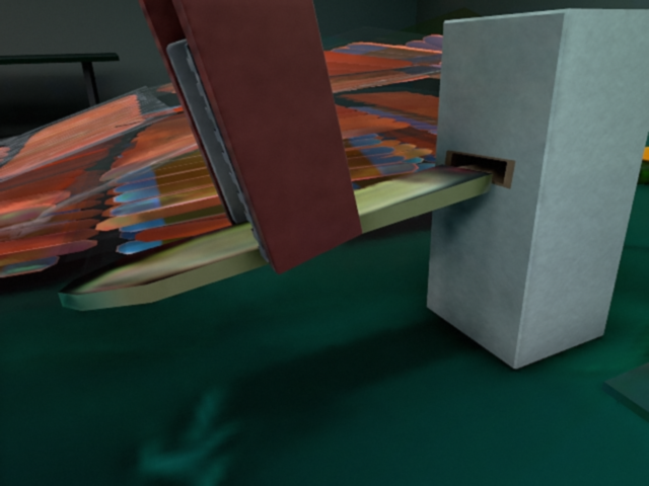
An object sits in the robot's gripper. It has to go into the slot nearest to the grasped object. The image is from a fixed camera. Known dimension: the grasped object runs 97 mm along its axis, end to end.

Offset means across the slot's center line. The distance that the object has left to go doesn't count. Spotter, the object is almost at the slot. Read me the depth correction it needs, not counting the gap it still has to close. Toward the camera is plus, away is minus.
+2.3 mm
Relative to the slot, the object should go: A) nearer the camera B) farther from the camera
A
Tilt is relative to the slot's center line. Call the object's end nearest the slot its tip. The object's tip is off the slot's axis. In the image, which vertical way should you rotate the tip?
Down
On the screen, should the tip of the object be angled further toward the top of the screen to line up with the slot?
No
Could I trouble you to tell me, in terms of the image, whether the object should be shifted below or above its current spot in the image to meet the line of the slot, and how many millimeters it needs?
Above, 2.0 mm
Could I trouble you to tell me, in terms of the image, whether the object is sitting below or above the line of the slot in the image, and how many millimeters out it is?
Below, 2.0 mm
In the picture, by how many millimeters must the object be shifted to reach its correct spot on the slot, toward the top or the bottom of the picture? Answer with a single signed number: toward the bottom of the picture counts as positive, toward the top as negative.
-2.0 mm
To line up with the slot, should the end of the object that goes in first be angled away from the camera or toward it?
away
